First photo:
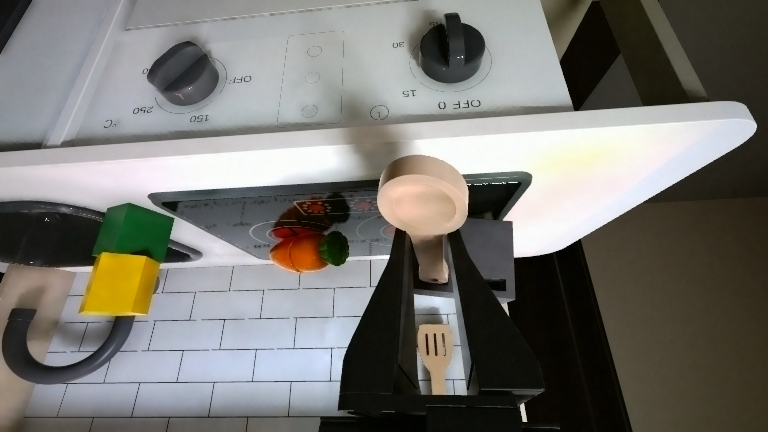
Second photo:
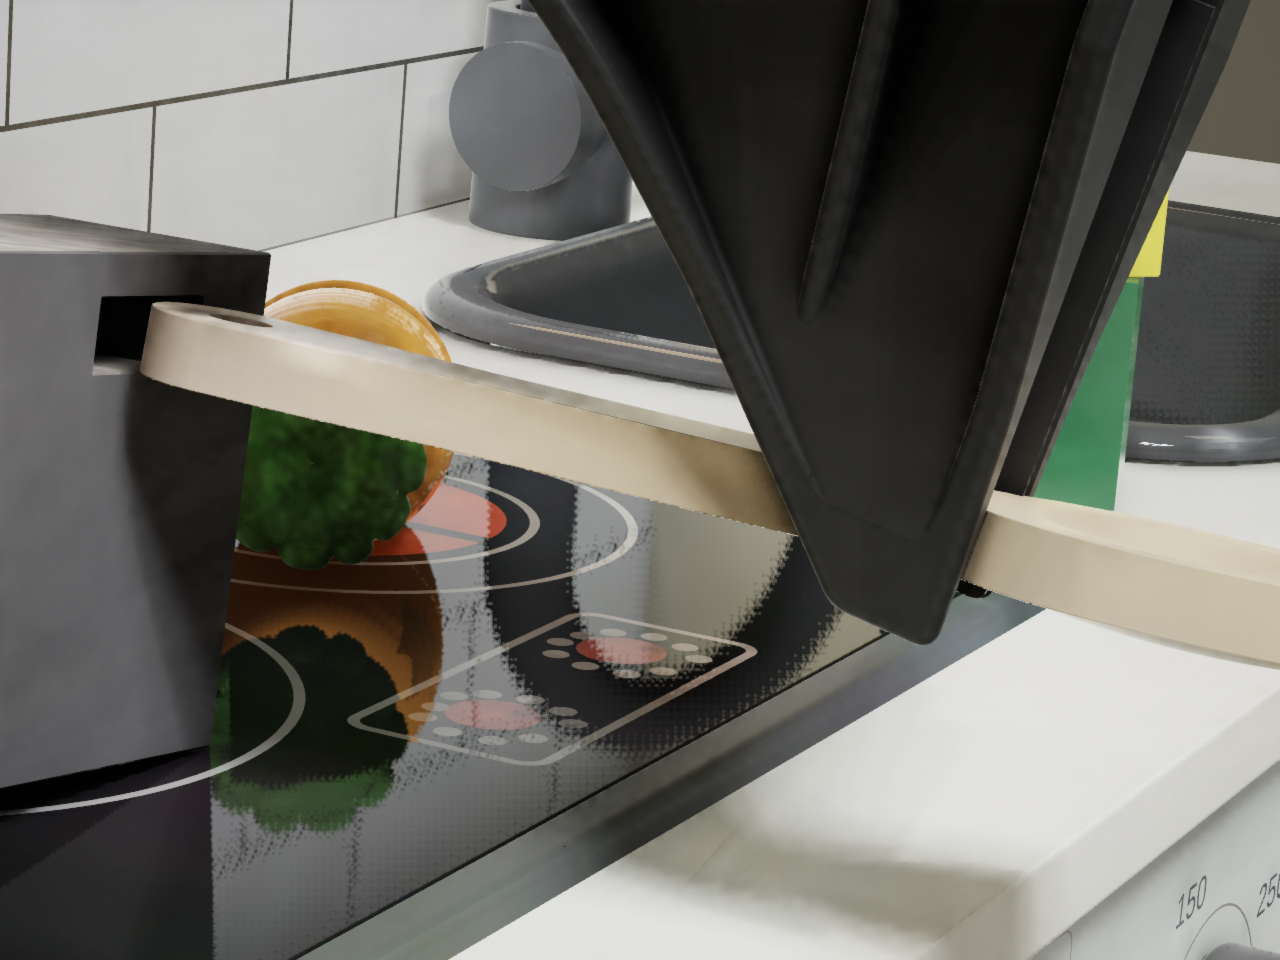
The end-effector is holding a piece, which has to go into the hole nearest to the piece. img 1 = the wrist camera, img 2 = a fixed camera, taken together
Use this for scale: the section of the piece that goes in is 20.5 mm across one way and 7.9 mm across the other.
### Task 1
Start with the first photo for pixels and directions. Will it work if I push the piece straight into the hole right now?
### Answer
No. Tilt the piece's rear end 5° to the right and 4° toward the bottom of the picture, pivoting on its leading end. Then slide it straight in.
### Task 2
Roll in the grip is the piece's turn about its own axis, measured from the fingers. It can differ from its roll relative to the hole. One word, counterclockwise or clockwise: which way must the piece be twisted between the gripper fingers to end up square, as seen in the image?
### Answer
counterclockwise
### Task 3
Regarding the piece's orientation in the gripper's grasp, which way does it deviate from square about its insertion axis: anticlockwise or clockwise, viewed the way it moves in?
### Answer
Clockwise
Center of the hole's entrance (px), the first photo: [434, 278]
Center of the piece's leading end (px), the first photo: [434, 278]
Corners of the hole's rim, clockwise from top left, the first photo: [420, 270], [448, 273], [448, 285], [419, 282]
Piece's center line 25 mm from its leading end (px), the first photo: [433, 268]
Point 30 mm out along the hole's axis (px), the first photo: [437, 270]
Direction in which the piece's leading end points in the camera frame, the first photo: [0.18, 0.43, 0.89]
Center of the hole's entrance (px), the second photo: [149, 334]
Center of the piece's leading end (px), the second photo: [155, 335]
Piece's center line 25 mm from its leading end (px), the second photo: [350, 382]
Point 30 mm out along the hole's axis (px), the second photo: [374, 376]
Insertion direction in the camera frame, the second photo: [-0.89, -0.17, 0.42]
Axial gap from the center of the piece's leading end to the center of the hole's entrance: 0.9 mm
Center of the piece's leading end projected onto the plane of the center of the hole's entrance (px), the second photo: [148, 333]
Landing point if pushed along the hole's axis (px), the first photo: [434, 278]
